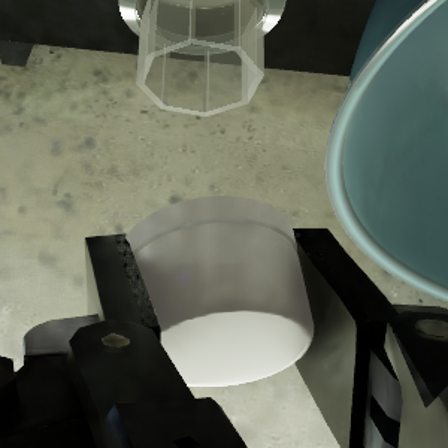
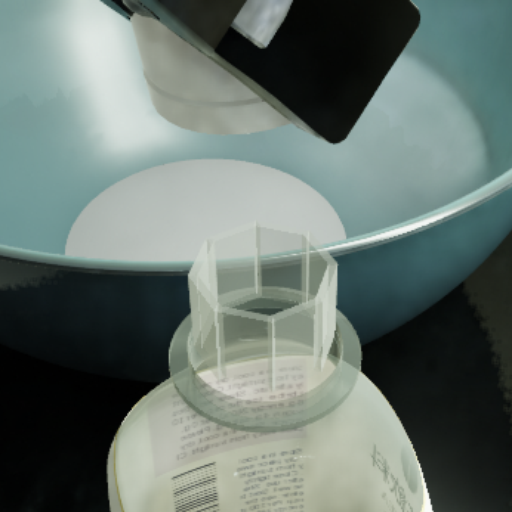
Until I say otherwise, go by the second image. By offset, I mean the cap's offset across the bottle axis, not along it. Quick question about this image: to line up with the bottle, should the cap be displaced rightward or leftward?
It should be displaced rightward.

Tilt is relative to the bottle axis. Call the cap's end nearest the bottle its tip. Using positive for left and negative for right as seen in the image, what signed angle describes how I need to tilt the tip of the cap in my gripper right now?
10°

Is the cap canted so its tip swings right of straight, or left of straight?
Right

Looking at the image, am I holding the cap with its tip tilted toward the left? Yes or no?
No

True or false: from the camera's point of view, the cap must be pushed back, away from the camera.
False

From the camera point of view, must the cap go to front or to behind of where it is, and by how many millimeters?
To front, 1.8 mm

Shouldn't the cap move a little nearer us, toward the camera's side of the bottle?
Yes

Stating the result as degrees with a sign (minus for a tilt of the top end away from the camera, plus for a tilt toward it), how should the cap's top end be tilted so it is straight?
+4°

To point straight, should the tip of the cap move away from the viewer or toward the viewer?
away

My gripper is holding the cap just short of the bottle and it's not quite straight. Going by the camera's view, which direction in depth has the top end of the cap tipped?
Away from the camera
